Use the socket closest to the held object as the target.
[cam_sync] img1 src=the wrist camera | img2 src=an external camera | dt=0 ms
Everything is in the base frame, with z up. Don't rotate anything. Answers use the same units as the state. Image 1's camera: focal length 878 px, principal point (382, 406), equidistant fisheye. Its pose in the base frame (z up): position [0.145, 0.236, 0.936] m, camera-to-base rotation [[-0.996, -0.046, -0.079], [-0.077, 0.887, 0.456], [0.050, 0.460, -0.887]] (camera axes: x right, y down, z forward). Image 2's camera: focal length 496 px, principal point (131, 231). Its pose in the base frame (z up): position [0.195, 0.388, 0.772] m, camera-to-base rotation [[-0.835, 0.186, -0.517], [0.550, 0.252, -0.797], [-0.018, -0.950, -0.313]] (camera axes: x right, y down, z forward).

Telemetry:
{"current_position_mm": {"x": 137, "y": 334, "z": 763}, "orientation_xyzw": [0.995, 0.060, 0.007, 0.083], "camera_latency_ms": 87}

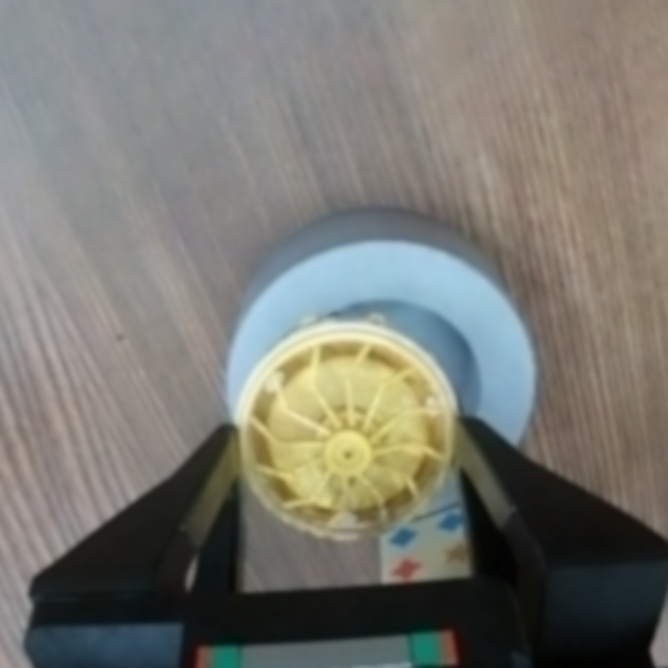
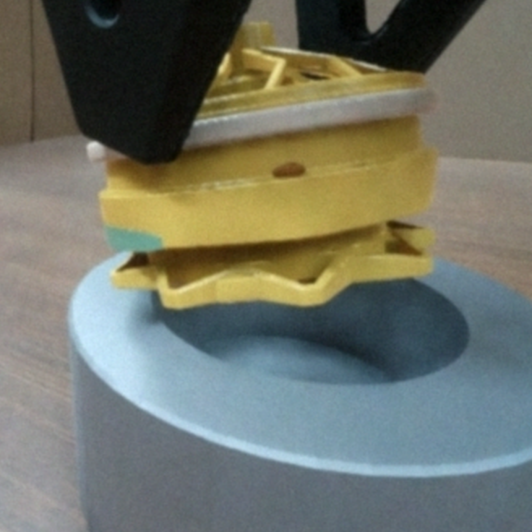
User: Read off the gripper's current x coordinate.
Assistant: 137 mm
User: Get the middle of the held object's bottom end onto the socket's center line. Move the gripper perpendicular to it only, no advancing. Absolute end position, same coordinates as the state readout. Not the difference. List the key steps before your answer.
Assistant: Now at {"x": 137, "y": 334, "z": 763}
Move by {"x": -9, "y": 0, "z": 0}
x: 137 - 9 = 128
y: 334 + 0 = 334
z: 763 + 0 = 763
Answer: {"x": 128, "y": 334, "z": 763}
